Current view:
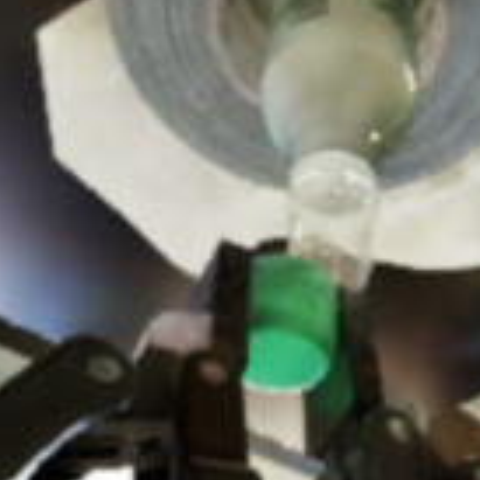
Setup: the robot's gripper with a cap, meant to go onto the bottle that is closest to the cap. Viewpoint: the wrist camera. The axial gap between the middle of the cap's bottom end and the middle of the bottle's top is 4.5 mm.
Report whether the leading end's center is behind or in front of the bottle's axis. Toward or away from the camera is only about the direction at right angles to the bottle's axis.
behind
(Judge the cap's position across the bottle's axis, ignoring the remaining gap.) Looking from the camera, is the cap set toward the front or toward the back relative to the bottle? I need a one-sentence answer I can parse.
It is set toward the back.
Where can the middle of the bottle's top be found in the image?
(327, 270)
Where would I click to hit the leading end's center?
(283, 290)
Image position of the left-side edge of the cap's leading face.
(229, 285)
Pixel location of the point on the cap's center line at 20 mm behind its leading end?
(275, 360)
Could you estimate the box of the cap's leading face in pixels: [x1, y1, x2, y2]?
[229, 253, 336, 322]
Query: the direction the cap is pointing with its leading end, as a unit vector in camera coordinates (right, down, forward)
[0.07, -0.77, 0.64]
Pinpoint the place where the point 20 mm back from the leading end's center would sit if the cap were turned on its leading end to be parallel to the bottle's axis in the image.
(275, 360)
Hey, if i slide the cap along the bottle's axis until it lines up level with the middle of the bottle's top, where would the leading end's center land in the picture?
(284, 275)
